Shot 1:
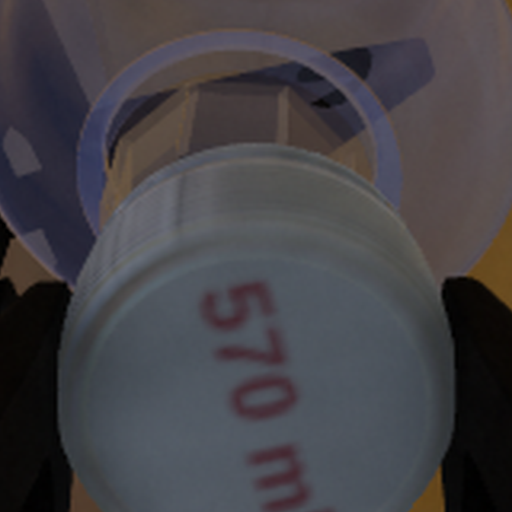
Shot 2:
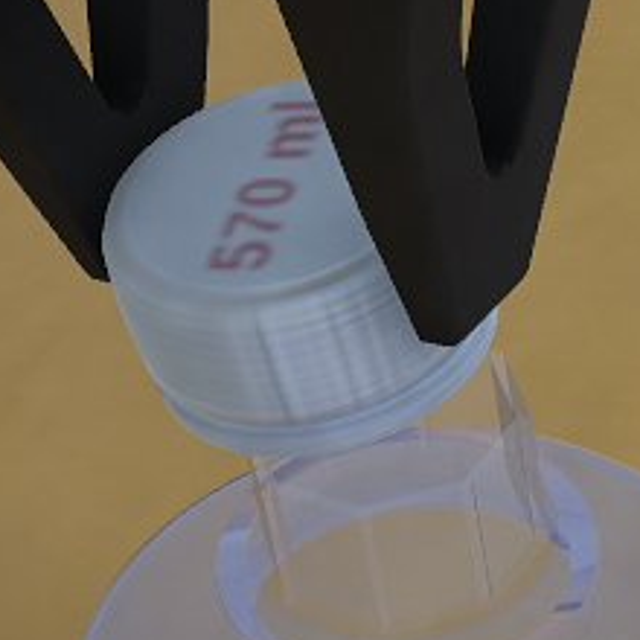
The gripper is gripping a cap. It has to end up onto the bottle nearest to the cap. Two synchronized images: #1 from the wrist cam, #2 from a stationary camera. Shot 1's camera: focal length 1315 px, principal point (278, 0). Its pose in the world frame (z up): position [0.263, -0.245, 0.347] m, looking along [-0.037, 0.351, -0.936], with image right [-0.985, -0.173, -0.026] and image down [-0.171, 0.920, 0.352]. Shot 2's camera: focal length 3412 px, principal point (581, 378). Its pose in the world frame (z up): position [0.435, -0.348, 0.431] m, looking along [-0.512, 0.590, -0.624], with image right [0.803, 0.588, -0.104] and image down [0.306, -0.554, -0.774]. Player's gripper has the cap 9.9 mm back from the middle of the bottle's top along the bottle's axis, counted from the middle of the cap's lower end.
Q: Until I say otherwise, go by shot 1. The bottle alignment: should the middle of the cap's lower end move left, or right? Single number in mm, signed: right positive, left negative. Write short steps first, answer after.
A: Leading end at (254, 299), bottle at (227, 259)
Gap along the axis ≈ 9.9 mm
Pushed straight on, it lands at (259, 244)
Its miss has a component of 30.1 px right
Scale that way ≈ 9.92 px/mm
Offset = 30.1 / 9.92 = 3.0 mm
=> -3.0

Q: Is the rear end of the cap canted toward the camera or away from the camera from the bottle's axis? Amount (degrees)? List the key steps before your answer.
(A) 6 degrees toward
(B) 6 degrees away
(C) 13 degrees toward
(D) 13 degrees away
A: If it were straight, the cap would be seen about 34° from end-on
It's seen about 28° from end-on
Its rear end leans 34 - 28 = 6° toward the camera, so its leading end points away from the camera
=> A

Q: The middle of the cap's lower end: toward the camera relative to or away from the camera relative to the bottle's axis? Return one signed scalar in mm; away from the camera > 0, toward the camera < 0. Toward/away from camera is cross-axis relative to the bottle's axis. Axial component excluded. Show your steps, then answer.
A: Shot 1: leading end at (254, 299), bottle at (227, 259)
Shot 2: leading end at (328, 339), bottle at (384, 418)
Let g be the gap along the axis, d the offset away from shot 1's camera, and s the offset to the right in shot 1
s ≈ 3.0 mm
In shot 1 it looks 3.4 mm out along the axis: 0.53 g + 0.85 d - 0.02 s = 3.4
In shot 2 it looks 8.0 mm out along the axis: 0.78 g + 0.48 d + 0.41 s = 8.0
Solving: g = 10.0 mm, d = -2.2 mm
=> -2.2

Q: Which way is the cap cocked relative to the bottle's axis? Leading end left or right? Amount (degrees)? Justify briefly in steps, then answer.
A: Leading end at (254, 299)
10 mm back along its center line: (256, 356)
If it were straight, that would be at (249, 364)
The difference has a component of 5.5 px right
At about 11.6 px/mm, that's 5.5 / 11.6 = 0.5 mm
Its rear end leans asin(0.5 / 10) = 3° that way, so its leading end points left
=> 3 degrees left
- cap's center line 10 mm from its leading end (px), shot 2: (302, 257)
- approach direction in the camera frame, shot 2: [0.10, 0.77, 0.62]
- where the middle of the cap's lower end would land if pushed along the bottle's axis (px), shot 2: (344, 422)

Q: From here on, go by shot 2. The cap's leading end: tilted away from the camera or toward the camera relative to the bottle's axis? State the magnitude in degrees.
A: 2 degrees away
